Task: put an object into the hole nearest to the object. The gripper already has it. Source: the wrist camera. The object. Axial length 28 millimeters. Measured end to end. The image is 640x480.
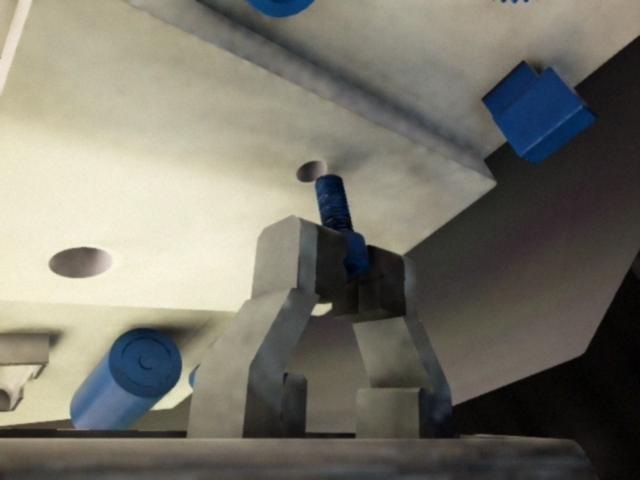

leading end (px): (328, 182)
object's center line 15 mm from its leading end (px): (337, 226)
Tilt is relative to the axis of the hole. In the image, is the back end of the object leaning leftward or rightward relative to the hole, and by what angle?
Leftward, 9°
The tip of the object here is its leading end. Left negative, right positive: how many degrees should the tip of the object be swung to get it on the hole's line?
-9°
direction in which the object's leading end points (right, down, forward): [-0.15, -0.85, 0.50]
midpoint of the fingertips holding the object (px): (340, 238)
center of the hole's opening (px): (311, 172)
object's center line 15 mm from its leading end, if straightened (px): (345, 224)
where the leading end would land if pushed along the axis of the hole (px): (322, 168)
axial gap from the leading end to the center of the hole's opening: 5.2 mm
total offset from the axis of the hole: 3.4 mm
